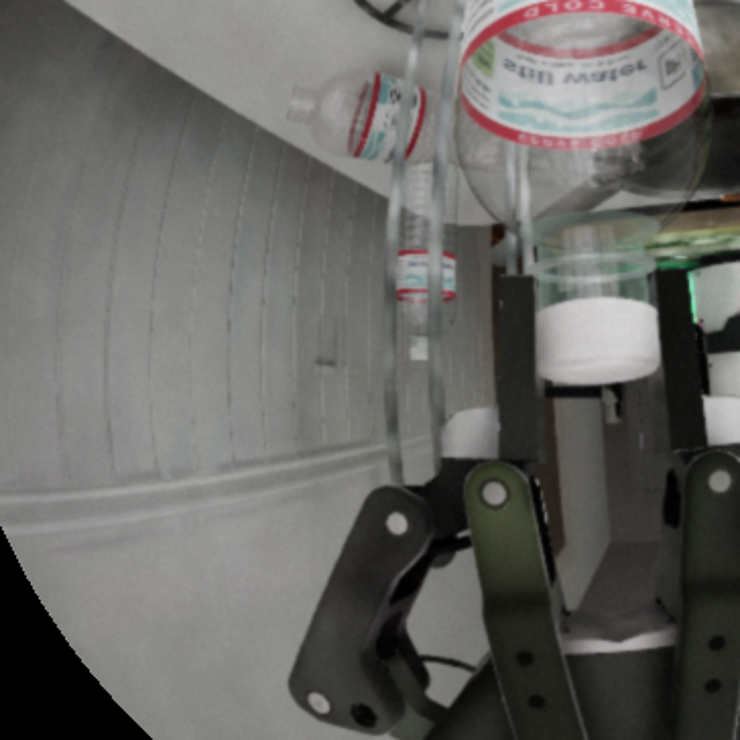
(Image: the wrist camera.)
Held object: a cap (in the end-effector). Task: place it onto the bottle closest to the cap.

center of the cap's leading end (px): (596, 321)
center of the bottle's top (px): (592, 273)
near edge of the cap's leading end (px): (594, 297)
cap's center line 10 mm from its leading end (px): (598, 366)
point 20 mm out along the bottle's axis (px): (597, 365)
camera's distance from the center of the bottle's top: 10.2 cm
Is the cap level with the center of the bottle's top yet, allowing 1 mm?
no
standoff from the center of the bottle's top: 10.6 mm
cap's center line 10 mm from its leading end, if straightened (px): (598, 368)
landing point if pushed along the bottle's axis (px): (593, 273)
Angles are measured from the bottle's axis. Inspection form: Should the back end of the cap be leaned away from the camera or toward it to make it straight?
The back end should be leaned 14° away from the camera.
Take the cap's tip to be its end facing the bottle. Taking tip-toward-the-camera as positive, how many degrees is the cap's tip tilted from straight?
-14 degrees
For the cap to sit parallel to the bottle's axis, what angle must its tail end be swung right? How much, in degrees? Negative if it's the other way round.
0
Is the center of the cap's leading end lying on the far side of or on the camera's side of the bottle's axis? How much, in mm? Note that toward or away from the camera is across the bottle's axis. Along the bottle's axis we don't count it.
Can't tell exactly from this view: somewhere between 8.0 mm to the camera's side and 2.0 mm to the far side. A closer look or another angle would help.
